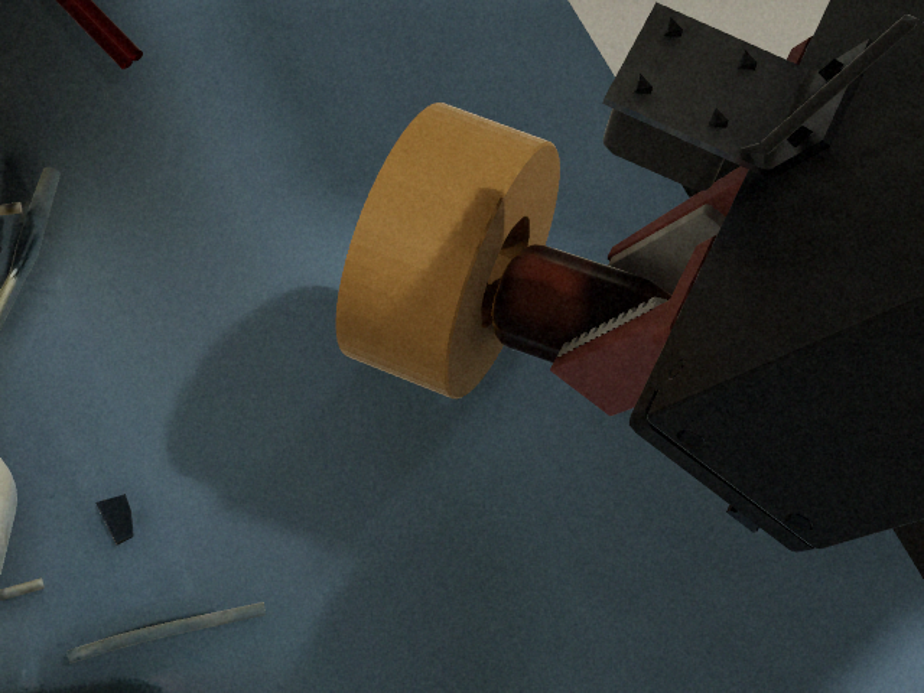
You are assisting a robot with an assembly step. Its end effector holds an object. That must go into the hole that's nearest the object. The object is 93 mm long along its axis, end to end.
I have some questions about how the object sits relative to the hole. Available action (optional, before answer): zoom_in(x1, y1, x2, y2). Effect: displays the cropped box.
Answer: zoom_in(400, 120, 690, 410)
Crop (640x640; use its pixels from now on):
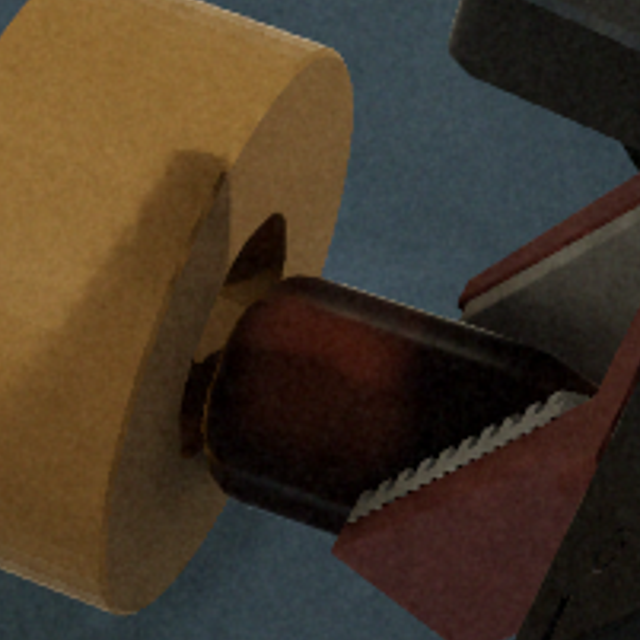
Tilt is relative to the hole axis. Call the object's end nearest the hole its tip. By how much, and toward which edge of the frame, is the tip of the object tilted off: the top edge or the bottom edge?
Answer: 2° toward the bottom edge
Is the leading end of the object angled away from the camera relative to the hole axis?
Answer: yes
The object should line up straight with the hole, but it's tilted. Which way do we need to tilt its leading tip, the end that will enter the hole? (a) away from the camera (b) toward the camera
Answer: b
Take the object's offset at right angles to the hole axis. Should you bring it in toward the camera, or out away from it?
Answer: In toward the camera
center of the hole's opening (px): (233, 336)
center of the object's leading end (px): (234, 375)
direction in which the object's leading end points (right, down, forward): [-0.90, -0.31, 0.30]
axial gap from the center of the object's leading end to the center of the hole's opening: 1 mm
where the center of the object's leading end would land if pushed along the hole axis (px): (227, 372)
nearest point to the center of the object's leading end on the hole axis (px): (240, 339)
